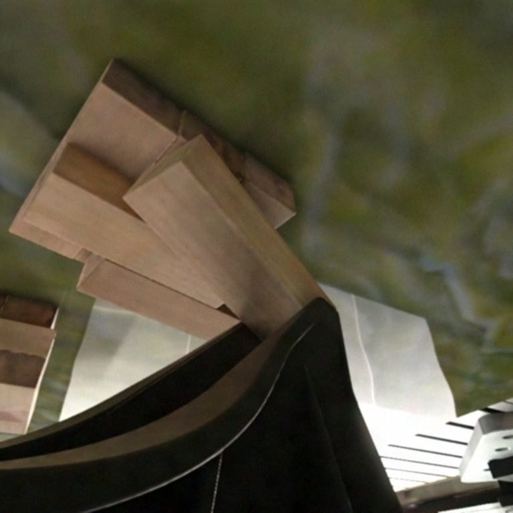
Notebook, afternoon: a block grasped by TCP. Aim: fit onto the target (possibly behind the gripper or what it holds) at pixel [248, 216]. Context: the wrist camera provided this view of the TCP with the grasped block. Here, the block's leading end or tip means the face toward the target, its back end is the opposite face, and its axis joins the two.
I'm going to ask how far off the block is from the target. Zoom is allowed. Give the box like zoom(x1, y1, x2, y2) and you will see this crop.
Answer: zoom(130, 120, 410, 400)
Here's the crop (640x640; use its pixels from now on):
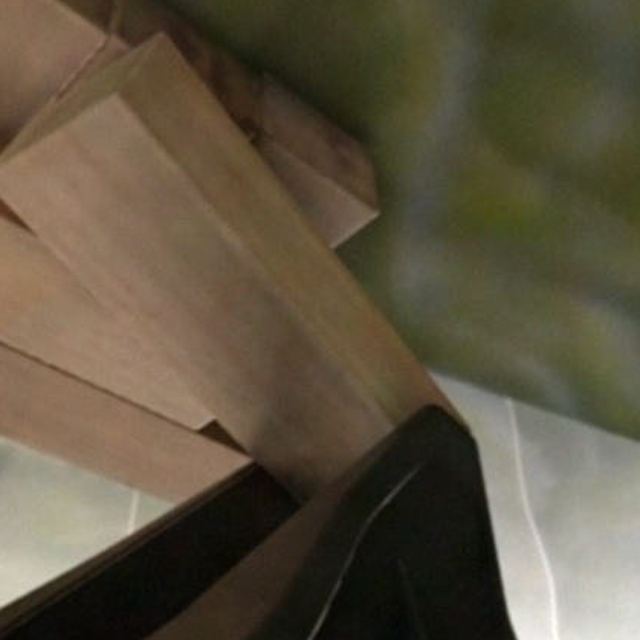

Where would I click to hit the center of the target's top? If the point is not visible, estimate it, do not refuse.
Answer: (269, 219)

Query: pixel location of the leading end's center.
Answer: (271, 284)

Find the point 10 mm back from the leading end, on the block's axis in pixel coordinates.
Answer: (251, 332)

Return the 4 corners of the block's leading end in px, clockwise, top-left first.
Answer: (34, 114), (163, 28), (472, 429), (345, 460)

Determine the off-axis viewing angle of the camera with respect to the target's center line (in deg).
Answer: 43

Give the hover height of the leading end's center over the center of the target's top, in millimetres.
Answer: 16

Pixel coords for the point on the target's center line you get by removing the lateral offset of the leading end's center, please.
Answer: (270, 294)

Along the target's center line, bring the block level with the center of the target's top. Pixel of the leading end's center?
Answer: (270, 208)

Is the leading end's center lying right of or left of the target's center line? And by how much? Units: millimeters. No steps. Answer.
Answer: 0 mm

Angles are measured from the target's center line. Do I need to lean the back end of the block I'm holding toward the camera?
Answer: No.

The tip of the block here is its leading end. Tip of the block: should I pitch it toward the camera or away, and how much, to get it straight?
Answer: Toward, 5°

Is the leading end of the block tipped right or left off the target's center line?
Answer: right

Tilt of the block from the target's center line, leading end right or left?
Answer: right

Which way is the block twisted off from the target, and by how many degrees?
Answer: Clockwise, 10°

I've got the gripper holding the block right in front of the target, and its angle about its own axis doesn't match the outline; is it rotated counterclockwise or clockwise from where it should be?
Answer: It's rotated 10° clockwise from where it should be.

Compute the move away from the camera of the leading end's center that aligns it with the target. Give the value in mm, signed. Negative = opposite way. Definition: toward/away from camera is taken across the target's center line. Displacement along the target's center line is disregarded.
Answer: 2

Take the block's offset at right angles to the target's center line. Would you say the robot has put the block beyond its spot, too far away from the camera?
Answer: No
